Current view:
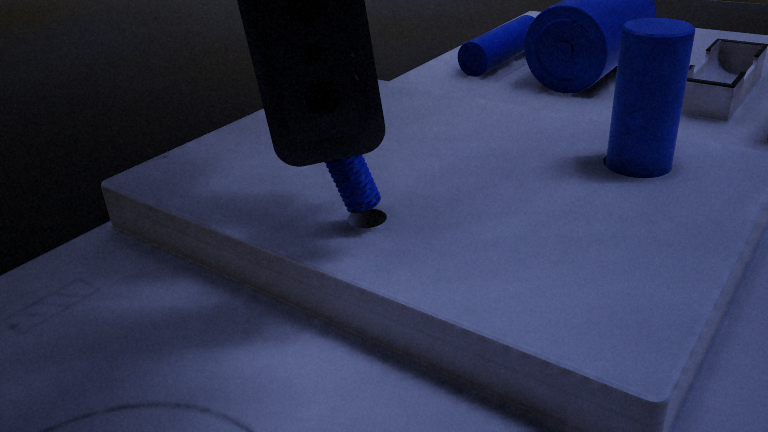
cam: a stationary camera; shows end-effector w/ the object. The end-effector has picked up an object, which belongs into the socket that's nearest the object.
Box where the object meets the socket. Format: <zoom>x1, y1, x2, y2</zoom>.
<zoom>280, 140, 420, 280</zoom>
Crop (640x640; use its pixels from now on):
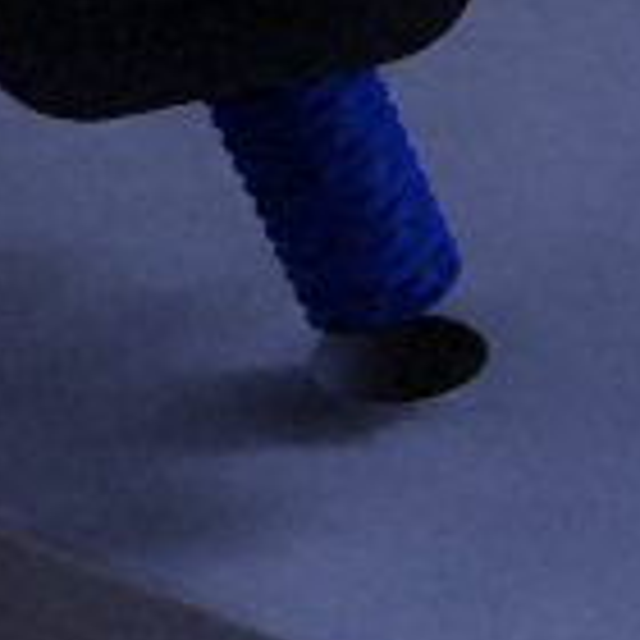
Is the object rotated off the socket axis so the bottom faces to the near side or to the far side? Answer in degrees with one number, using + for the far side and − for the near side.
0
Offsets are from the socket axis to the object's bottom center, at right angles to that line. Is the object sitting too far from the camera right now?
No
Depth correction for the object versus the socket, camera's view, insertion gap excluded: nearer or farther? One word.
farther
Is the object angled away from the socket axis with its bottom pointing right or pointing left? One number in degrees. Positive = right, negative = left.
+18
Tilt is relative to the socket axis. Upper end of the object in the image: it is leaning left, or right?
left
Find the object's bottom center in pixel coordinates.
[386, 293]
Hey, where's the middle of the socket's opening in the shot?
[397, 355]
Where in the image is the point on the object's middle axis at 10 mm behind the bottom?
[308, 124]
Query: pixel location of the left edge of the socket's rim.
[309, 361]
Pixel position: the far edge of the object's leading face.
[383, 253]
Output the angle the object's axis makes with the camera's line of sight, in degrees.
63°
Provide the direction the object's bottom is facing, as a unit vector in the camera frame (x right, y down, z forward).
[0.36, 0.80, 0.48]
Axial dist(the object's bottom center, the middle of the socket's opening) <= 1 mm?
No
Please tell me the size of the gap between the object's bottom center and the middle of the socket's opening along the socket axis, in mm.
5.6 mm
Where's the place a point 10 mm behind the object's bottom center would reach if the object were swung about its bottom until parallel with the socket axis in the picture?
[372, 109]
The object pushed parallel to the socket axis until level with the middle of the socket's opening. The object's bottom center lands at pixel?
[393, 391]
